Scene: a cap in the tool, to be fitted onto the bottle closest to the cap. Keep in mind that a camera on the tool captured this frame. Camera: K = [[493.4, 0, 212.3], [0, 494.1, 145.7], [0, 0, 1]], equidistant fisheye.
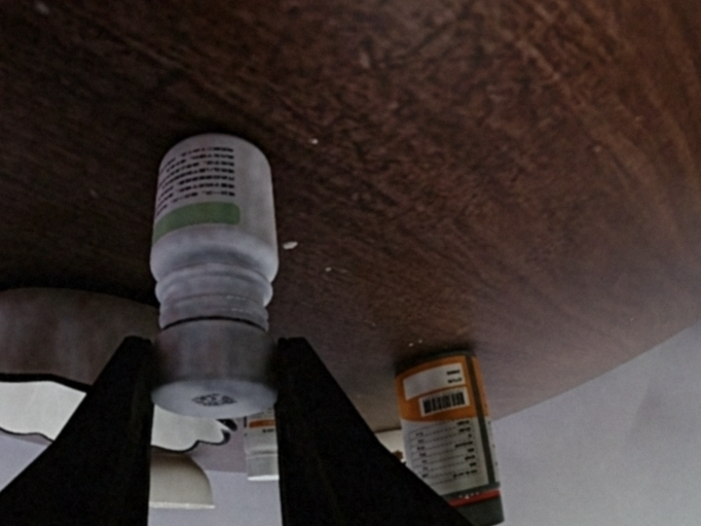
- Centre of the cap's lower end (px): (214, 348)
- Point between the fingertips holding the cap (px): (214, 359)
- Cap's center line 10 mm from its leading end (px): (214, 392)
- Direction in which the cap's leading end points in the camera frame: [0.00, -0.65, 0.76]
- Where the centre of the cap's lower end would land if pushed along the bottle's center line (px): (214, 339)
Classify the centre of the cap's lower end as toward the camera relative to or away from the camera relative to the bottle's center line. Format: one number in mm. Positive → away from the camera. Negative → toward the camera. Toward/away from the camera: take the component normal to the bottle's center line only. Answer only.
-0.3
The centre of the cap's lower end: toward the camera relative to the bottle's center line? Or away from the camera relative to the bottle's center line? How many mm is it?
Toward, 0.3 mm
